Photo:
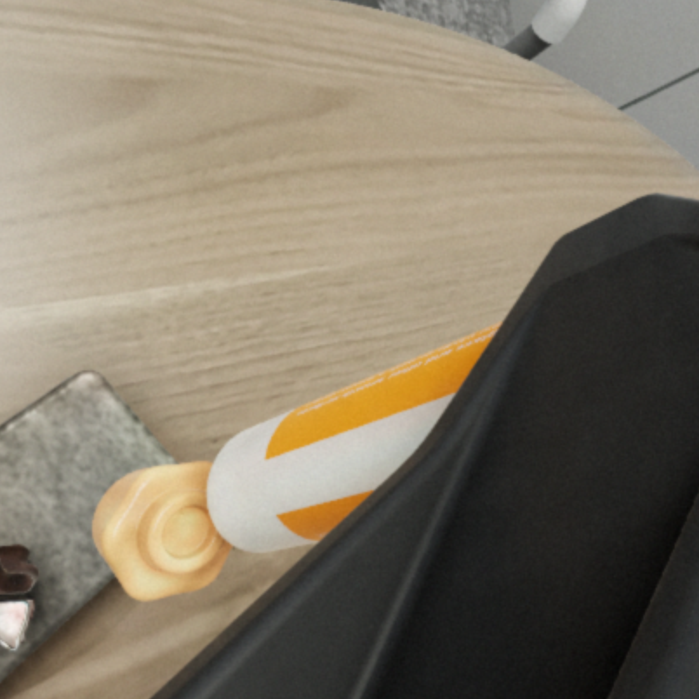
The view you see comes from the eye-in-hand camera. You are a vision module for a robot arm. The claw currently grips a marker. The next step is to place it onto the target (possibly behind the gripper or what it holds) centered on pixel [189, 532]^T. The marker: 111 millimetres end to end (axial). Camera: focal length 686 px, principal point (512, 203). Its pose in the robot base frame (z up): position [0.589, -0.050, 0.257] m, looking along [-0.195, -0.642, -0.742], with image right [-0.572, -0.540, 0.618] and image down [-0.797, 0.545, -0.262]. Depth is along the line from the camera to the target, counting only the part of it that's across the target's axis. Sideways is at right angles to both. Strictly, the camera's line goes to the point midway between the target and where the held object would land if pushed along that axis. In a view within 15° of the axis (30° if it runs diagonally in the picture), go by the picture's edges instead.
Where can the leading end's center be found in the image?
(264, 486)

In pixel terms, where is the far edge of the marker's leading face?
(315, 500)

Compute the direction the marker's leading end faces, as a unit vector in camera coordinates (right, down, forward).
[-0.71, 0.39, 0.58]

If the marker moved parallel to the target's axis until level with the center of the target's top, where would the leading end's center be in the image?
(256, 485)

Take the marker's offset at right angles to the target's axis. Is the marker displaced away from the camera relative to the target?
Yes

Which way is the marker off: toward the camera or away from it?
Away from the camera, 7 mm.

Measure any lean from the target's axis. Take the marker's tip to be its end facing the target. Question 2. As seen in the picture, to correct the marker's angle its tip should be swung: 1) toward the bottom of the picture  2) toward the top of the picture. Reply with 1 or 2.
2

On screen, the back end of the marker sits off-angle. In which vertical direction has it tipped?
Up

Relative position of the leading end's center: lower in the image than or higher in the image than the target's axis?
higher

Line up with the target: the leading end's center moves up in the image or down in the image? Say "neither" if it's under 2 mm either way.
down

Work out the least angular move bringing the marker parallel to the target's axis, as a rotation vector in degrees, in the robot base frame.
[-13, -1, 0]

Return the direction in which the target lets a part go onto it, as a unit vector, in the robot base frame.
[0.00, 0.00, -1.00]

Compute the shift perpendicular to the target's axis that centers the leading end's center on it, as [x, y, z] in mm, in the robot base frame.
[2.3, 10.2, 0.0]

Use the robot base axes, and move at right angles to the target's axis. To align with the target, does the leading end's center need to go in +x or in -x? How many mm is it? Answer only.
+x, 2 mm

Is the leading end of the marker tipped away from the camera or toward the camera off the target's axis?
toward

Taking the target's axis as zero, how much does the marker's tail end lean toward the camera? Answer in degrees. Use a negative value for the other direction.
-5.3
